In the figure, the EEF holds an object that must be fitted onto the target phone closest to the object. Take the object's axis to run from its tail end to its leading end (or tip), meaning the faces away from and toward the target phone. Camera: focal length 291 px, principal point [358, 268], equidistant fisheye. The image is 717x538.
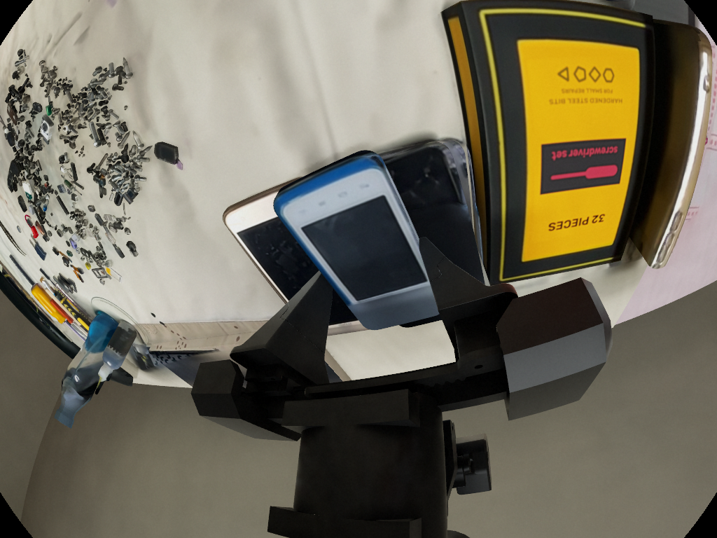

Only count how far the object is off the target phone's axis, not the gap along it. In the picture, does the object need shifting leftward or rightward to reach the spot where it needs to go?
It needs shifting rightward.

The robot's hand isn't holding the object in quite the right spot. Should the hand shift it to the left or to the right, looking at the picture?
It should shift it to the right.

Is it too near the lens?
Yes

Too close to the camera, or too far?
Too close.
